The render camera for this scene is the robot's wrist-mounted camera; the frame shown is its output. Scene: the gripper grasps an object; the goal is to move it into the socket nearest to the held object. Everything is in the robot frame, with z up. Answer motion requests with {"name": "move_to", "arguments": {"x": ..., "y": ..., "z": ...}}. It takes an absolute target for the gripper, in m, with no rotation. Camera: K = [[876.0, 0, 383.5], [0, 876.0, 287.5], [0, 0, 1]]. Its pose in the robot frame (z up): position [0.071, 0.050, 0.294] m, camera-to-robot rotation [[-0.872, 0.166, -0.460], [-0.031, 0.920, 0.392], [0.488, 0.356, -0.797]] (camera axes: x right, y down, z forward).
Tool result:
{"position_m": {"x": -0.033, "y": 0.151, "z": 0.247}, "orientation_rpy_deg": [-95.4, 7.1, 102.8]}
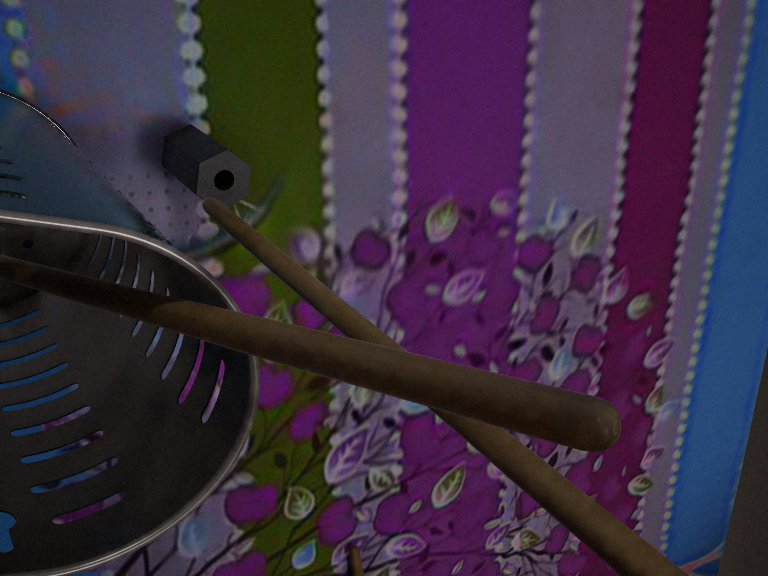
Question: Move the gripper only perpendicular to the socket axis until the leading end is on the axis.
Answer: {"name": "move_to", "arguments": {"x": -0.044, "y": 0.149, "z": 0.247}}

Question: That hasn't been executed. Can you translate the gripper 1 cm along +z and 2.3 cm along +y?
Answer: {"name": "move_to", "arguments": {"x": -0.033, "y": 0.174, "z": 0.257}}
